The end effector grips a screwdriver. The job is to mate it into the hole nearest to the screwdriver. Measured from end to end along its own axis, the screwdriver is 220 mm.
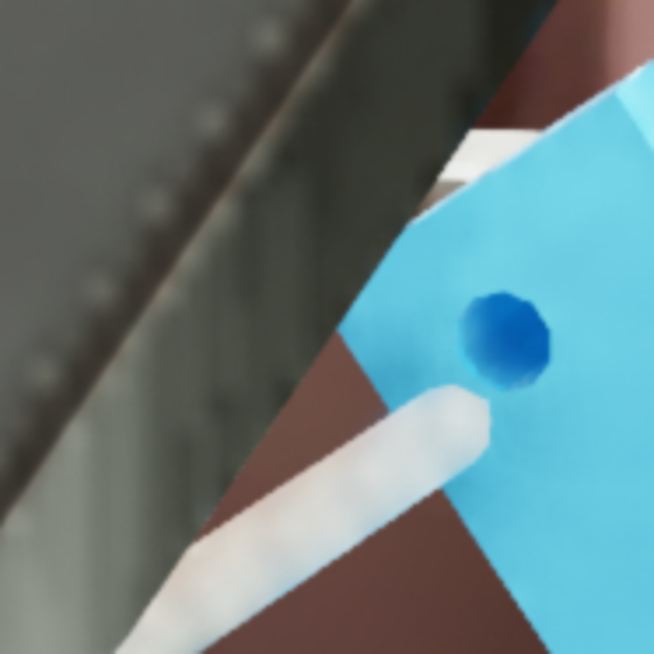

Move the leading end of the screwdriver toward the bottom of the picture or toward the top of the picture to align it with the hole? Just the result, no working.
Up
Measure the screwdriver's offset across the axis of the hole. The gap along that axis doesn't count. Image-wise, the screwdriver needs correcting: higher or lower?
Higher
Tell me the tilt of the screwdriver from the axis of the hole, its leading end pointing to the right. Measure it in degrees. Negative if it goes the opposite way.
1
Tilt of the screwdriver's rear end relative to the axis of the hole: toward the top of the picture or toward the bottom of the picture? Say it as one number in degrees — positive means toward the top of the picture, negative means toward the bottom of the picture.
1
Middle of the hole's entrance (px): (502, 342)
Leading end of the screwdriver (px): (488, 400)
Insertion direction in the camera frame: [0.35, -0.25, 0.90]
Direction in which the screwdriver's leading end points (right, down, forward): [0.36, -0.23, 0.90]
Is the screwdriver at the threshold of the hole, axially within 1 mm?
Yes
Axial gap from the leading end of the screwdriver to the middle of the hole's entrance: 0.000 m
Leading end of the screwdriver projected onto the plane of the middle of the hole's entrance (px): (489, 400)
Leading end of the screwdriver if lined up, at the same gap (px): (501, 342)
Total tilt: 1 degree
